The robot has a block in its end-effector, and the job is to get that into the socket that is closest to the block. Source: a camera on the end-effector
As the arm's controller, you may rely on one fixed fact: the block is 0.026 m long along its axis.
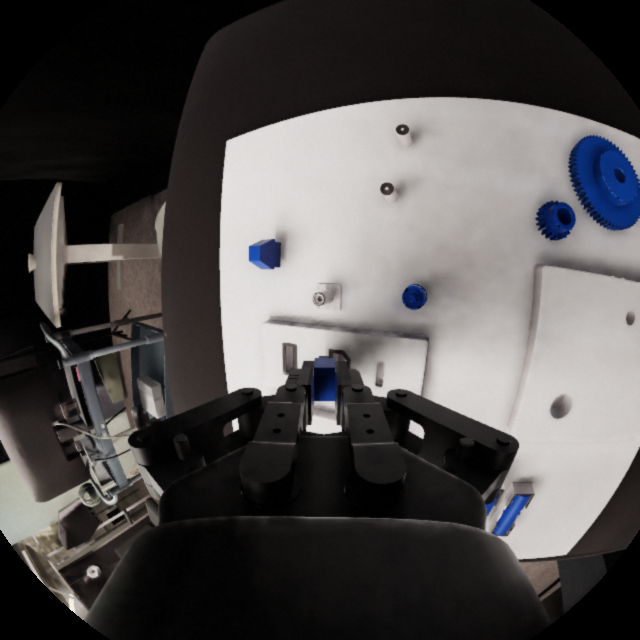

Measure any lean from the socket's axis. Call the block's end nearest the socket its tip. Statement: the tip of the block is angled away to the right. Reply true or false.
false
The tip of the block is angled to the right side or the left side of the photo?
It is angled to the left side.
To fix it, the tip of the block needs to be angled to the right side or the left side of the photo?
It needs to be angled to the right side.
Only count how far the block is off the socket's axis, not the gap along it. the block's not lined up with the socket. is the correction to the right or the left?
to the right
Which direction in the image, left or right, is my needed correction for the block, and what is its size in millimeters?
Right, 7.7 mm
